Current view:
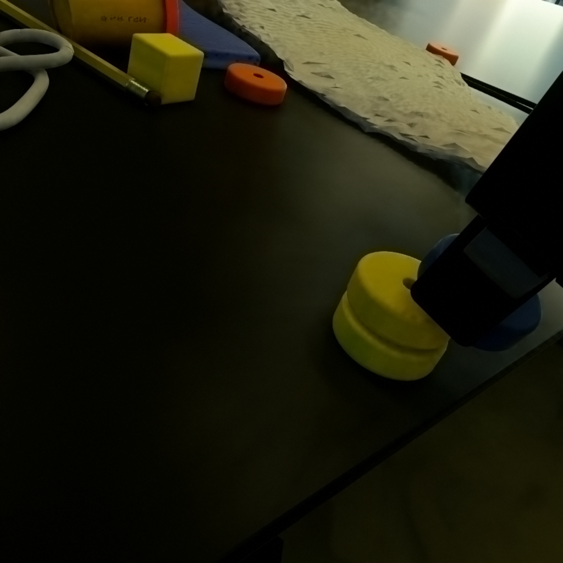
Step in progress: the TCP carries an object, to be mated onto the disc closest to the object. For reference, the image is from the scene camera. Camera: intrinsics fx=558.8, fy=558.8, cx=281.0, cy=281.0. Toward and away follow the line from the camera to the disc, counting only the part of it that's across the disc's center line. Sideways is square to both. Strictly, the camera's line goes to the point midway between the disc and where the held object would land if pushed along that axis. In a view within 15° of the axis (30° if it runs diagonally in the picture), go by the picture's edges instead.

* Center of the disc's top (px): (412, 284)
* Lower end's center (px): (467, 301)
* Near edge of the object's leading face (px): (448, 334)
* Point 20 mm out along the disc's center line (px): (442, 232)
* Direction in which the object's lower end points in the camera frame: [-0.39, 0.60, 0.70]
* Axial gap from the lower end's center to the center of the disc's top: 4 mm
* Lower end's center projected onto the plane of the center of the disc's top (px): (460, 311)
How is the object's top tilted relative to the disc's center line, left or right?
Right
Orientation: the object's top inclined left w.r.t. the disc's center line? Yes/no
No
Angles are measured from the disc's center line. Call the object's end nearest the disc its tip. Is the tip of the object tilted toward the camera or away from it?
away
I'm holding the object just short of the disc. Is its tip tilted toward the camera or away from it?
Away from the camera.
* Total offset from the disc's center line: 16 mm
